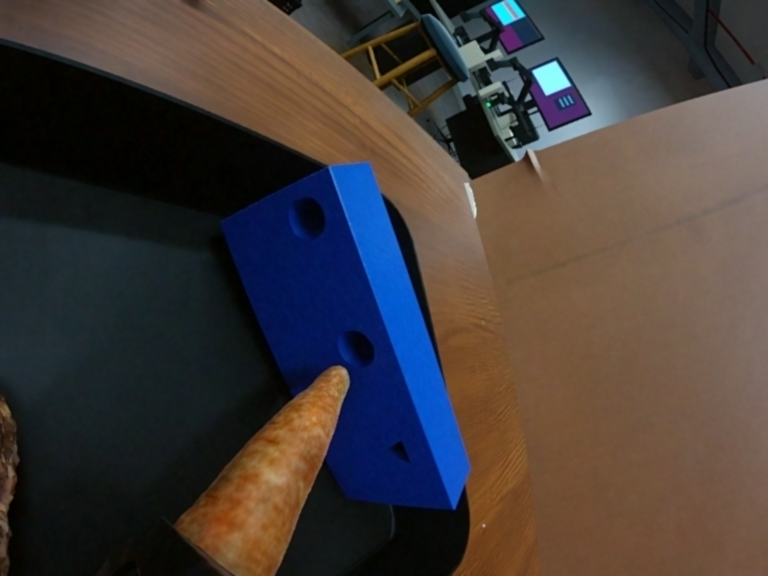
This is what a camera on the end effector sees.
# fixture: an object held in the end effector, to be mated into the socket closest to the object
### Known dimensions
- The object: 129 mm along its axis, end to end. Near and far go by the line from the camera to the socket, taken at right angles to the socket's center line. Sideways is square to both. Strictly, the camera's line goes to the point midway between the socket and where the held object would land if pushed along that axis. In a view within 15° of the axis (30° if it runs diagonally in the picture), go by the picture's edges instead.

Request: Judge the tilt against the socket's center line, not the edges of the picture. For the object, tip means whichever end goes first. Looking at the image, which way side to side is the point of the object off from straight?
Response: Left
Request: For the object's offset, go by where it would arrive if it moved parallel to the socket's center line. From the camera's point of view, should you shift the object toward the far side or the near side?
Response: The near side
